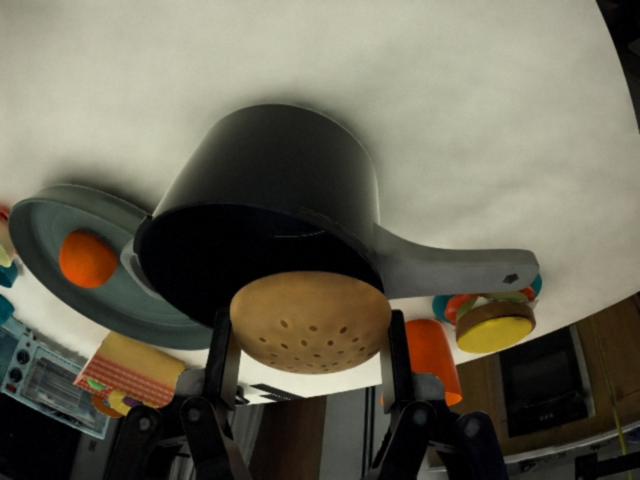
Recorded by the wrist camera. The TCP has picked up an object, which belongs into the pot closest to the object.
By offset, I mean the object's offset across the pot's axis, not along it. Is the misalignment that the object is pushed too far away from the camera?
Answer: No
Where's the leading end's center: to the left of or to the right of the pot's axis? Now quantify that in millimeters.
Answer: 25 mm right
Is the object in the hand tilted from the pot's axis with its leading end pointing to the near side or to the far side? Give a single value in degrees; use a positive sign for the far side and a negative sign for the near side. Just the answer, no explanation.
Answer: 1
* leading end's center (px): (310, 316)
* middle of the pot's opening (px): (255, 294)
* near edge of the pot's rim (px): (260, 207)
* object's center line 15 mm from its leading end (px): (308, 349)
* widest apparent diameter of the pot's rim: 245 px
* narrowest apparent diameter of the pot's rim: 129 px
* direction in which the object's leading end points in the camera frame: [0.03, -0.76, 0.65]
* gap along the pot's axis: 10 mm
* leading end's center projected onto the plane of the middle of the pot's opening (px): (313, 296)
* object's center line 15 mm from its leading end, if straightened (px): (306, 349)
